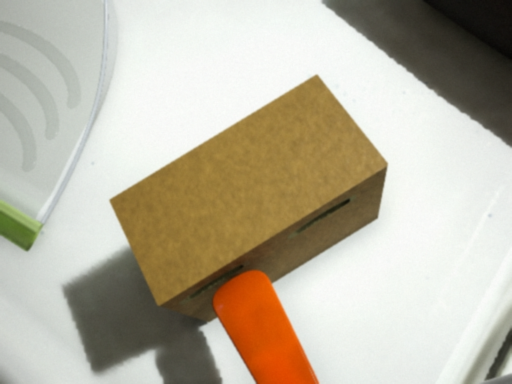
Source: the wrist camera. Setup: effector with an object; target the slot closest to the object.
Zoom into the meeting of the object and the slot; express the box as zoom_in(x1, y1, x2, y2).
zoom_in(140, 194, 330, 384)
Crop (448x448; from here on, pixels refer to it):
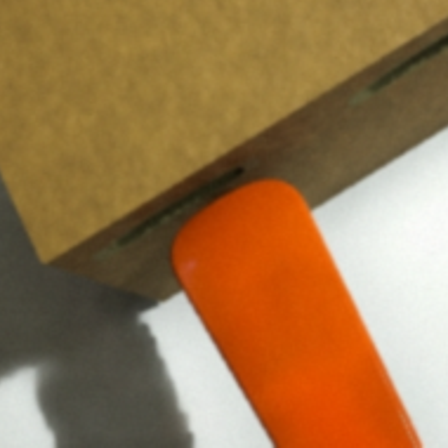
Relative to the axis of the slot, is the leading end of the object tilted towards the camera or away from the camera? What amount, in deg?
0°
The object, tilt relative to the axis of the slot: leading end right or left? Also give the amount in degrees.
Right, 1°
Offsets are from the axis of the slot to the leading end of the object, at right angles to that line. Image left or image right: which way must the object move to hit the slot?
Image left
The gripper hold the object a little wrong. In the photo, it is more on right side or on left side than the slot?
Right side
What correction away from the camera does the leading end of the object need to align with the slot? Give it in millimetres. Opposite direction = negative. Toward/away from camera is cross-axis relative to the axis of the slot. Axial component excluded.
-3.2
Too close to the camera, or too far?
Too far.
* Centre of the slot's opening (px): (175, 208)
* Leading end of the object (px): (219, 199)
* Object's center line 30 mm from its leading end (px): (313, 378)
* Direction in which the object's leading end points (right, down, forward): [-0.47, -0.79, 0.39]
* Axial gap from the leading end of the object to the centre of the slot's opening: 1.2 mm
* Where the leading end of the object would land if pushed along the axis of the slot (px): (215, 192)
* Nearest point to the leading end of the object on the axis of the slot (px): (178, 215)
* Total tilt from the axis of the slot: 1°
